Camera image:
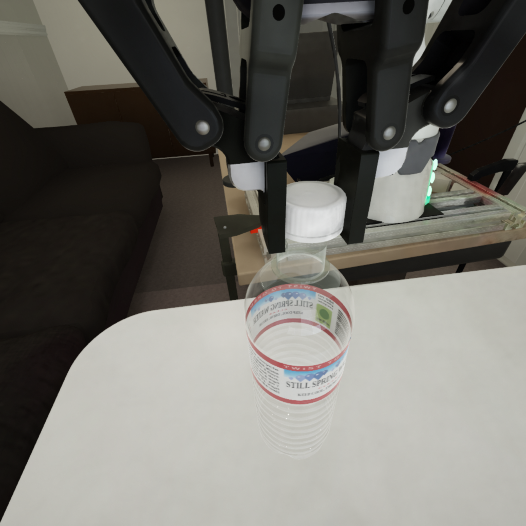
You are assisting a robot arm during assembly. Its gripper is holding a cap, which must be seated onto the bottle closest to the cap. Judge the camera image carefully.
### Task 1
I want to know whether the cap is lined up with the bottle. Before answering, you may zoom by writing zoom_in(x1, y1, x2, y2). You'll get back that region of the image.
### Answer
zoom_in(210, 160, 380, 330)
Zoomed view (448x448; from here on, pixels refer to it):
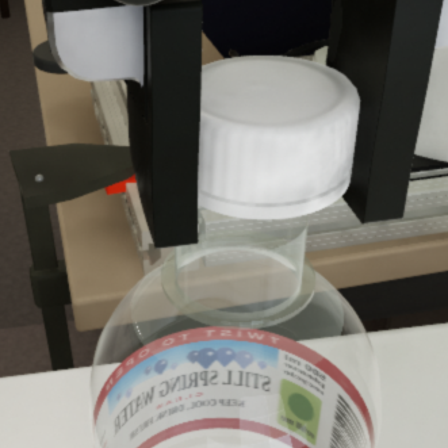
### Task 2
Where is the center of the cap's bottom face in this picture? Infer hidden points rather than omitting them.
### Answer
(260, 171)
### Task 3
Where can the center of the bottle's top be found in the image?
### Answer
(237, 272)
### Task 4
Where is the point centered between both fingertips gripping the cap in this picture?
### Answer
(259, 198)
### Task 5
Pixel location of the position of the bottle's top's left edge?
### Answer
(160, 268)
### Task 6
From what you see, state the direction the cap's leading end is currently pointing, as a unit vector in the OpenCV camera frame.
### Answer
[0.04, 0.78, 0.62]
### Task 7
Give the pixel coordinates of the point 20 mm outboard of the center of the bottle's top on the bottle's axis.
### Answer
(241, 182)
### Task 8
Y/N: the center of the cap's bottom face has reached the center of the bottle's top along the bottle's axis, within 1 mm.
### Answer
no
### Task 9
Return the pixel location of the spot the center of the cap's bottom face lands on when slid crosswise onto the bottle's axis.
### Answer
(242, 150)
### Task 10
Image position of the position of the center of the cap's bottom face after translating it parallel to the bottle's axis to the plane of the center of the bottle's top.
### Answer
(253, 295)
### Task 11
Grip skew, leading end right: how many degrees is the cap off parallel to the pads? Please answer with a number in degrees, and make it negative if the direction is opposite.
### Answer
-0.3
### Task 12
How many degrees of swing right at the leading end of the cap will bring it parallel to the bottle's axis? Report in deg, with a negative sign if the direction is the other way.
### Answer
0.5
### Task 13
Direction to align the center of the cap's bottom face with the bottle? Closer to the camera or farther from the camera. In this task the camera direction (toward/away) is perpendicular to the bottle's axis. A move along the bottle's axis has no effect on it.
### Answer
farther
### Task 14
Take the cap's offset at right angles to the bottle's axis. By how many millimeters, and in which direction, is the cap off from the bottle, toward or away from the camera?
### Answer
6.8 mm toward the camera
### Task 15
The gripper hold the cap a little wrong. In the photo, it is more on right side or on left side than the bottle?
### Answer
Right side
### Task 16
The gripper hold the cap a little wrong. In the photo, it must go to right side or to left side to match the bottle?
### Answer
Left side
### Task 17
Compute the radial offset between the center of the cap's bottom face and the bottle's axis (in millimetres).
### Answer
7.5 mm
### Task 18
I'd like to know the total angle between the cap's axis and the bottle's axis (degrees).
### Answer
0.7°
